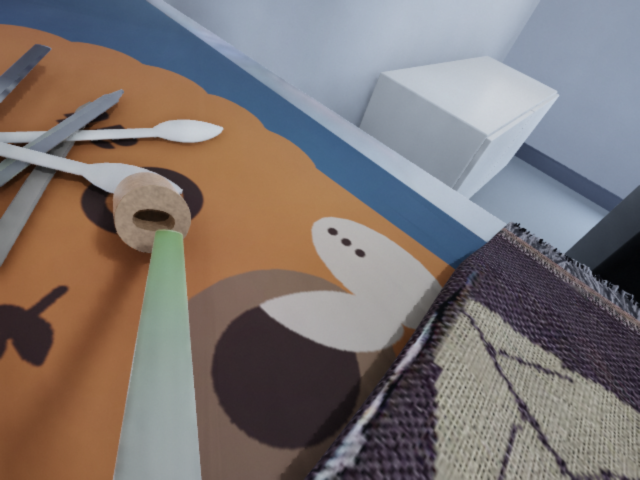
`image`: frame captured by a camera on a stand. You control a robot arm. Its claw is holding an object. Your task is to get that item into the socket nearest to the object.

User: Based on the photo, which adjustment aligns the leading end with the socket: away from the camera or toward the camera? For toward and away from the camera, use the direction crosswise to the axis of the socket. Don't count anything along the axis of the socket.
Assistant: Toward
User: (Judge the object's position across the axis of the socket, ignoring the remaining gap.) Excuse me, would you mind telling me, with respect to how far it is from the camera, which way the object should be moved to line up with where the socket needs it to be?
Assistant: Nearer the camera
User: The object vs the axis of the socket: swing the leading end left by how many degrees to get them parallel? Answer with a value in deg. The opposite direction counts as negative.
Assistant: 7
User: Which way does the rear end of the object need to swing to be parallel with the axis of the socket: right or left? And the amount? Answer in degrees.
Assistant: Right, 7 degrees
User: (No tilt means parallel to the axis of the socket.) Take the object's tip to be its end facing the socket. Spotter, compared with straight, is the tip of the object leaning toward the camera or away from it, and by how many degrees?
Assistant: Away from the camera, 4°
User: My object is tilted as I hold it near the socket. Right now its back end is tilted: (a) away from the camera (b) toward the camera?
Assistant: b
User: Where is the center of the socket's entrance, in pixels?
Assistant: [154, 220]
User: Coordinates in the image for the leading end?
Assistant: [169, 233]
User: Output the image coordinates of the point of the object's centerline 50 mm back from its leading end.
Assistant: [168, 298]
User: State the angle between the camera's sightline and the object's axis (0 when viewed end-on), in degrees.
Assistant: 16 degrees
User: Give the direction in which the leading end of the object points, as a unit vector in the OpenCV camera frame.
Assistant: [-0.37, -0.29, 0.88]
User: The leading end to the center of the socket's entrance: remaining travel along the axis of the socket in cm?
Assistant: 1.75 cm
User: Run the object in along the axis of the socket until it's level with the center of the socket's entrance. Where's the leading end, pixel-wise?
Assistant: [162, 219]
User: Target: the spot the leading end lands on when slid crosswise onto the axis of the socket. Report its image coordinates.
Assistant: [159, 234]
